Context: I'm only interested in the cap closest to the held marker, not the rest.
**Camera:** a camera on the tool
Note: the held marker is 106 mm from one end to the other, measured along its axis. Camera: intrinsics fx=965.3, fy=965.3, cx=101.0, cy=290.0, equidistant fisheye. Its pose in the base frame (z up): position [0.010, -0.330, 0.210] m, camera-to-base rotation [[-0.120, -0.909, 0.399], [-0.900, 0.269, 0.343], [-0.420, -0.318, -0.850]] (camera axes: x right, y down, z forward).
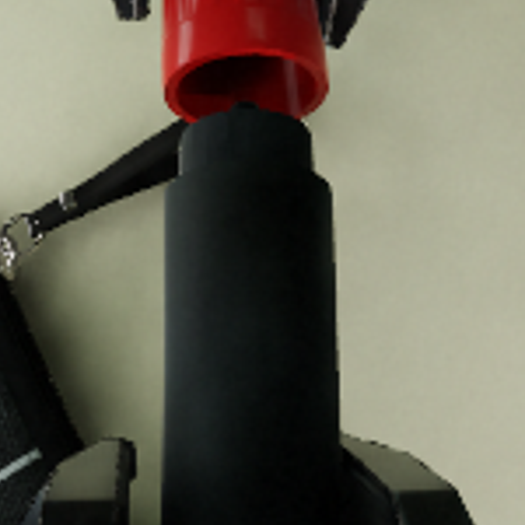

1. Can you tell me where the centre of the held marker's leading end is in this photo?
[244, 102]
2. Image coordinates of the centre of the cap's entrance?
[246, 92]
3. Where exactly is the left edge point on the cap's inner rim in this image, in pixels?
[175, 97]
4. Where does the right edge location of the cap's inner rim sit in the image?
[318, 88]
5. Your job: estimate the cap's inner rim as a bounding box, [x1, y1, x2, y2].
[175, 53, 317, 126]
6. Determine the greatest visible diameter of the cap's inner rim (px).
142
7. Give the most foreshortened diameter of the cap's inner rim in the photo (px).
73
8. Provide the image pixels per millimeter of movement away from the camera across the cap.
4.4
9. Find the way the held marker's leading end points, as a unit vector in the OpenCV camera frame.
[0.03, -0.95, 0.32]
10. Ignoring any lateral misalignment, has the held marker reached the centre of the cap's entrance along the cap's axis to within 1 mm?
Yes
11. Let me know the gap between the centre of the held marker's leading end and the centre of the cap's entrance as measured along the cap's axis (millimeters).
0.4
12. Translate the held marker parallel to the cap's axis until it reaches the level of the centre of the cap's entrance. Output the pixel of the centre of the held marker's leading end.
[244, 100]
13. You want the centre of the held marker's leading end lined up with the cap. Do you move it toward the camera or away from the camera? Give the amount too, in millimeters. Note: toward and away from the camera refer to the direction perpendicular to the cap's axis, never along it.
1.7 mm toward
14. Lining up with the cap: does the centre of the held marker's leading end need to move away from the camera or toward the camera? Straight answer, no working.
Toward
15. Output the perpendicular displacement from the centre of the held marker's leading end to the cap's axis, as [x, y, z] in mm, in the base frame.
[-0.1, -0.7, 1.5]
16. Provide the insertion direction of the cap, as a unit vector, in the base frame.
[0.99, -0.14, 0.02]
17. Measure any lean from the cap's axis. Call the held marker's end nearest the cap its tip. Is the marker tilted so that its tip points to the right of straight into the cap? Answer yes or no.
yes
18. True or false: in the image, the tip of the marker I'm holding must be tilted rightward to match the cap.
False
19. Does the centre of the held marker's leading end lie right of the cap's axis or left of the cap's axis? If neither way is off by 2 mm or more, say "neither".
neither
